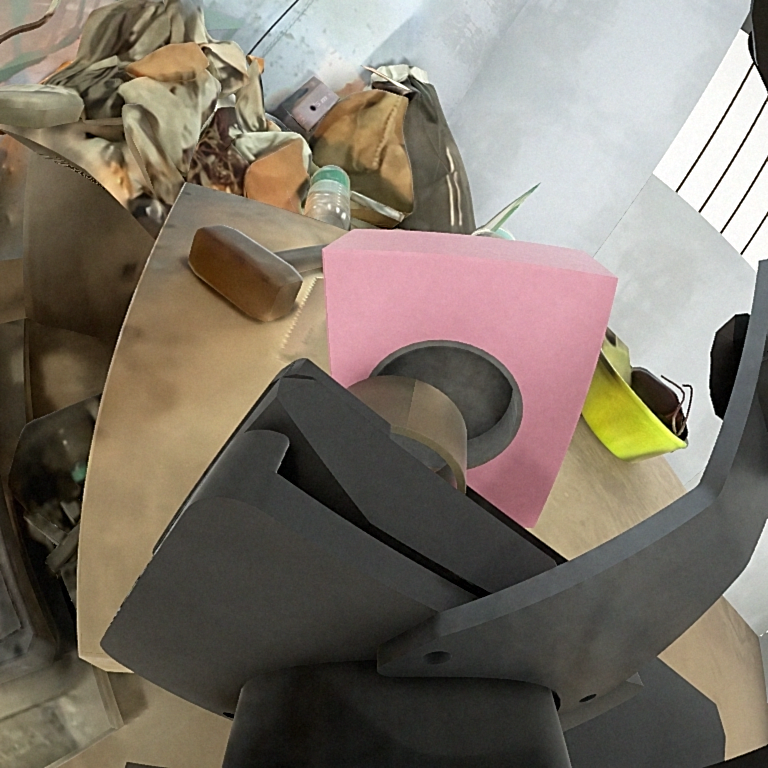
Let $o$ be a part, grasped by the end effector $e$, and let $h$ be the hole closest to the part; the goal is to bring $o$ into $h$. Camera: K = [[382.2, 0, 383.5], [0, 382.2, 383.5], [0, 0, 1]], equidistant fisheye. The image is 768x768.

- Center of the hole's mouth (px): [441, 414]
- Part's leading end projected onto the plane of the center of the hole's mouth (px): [397, 430]
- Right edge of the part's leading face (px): [465, 446]
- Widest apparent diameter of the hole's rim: 150 px
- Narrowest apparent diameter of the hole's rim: 121 px

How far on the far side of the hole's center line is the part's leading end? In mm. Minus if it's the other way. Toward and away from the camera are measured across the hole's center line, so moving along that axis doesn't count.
12.1

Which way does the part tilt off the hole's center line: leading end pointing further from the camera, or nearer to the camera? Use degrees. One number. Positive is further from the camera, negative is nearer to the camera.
0

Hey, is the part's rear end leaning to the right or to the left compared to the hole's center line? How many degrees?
1 degree right
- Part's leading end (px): [396, 434]
